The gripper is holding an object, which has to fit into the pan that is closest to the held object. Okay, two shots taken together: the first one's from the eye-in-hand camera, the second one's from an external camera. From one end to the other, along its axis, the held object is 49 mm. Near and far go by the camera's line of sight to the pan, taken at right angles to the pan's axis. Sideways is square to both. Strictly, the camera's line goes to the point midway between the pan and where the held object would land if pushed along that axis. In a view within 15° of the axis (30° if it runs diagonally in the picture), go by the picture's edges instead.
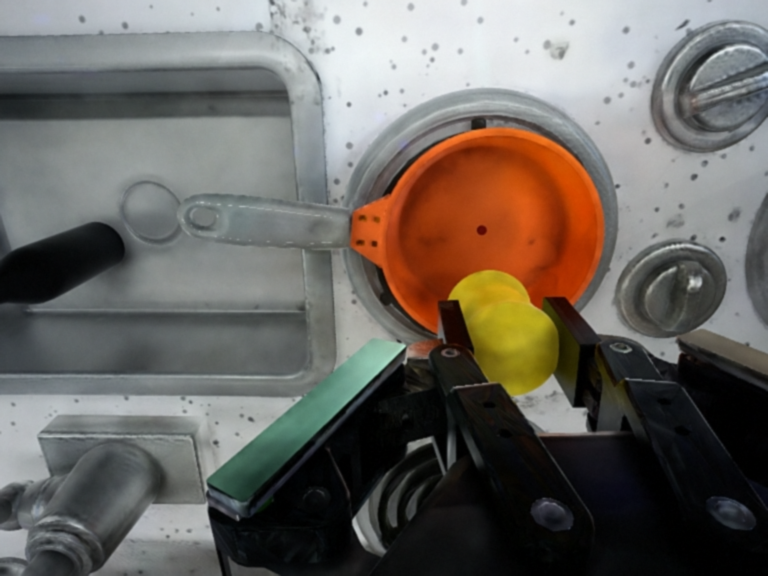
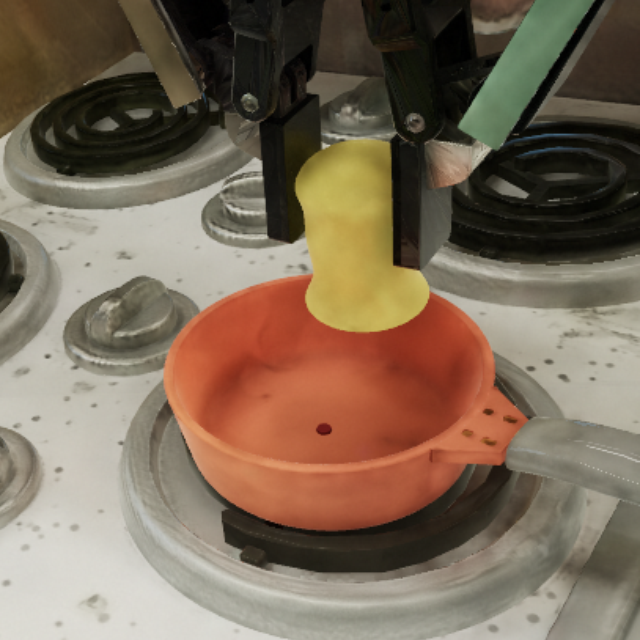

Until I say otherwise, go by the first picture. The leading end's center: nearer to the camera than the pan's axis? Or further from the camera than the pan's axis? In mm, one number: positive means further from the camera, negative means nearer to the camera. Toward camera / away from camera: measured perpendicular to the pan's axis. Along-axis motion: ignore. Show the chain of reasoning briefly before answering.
The first picture: leading end at (487, 310), pan at (490, 244)
The second picture: leading end at (366, 295), pan at (322, 361)
Let g be the gap along the axis, d the offset away from the first picture's camera, and s the offset to the right in the first picture
s ≈ -13.7 mm
In the first picture it looks 21.7 mm out along the axis: 0.32 g + 0.94 d + 0.1 s = 21.7
In the second picture it looks 18.6 mm out along the axis: 0.79 g + 0.61 d = 18.6
Solving: g = 6.2 mm, d = 22.4 mm
Answer: 22.4

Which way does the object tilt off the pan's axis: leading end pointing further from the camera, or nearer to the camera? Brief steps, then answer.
If it were straight, the object would be seen about 26° from end-on
It's seen about 21° from end-on
Its back end leans 26 - 21 = 5° nearer to the camera, so its leading end points further from the camera
Answer: Further

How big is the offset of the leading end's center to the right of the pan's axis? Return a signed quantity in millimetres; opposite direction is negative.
-13.7
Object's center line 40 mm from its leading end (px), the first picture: (509, 350)
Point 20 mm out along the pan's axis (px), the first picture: (500, 259)
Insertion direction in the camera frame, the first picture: [0.03, -0.35, 0.94]
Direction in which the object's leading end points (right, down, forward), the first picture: [0.04, -0.27, 0.96]
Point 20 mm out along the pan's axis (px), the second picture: (317, 303)
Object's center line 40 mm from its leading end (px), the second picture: (357, 179)
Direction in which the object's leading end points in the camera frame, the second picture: [0.24, 0.78, 0.58]
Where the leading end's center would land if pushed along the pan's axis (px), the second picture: (367, 313)
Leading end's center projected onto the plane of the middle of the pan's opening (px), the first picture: (484, 304)

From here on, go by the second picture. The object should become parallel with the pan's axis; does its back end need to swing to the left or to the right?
Right

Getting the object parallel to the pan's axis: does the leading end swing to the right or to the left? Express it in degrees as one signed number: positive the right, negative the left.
-2
